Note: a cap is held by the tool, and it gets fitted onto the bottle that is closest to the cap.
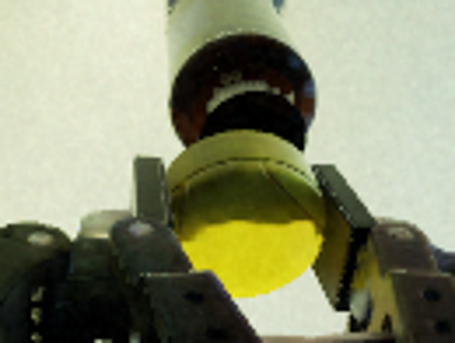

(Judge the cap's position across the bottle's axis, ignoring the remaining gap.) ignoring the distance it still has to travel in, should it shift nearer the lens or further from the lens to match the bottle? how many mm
further from the lens, 4 mm

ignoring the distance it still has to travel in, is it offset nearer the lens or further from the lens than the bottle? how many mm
nearer the lens, 4 mm

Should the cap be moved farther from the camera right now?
Yes

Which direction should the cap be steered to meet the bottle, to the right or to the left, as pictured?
It should be steered to the right.

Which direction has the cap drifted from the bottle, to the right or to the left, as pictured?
It has drifted to the left.

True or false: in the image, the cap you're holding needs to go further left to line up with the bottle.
False

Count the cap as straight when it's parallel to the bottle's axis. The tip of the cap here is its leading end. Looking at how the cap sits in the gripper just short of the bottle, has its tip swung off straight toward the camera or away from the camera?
Its tip has swung 7° toward the camera.

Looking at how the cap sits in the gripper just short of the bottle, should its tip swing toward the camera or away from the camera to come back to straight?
Its tip should swing 7° away from the camera.

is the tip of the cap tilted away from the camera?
no
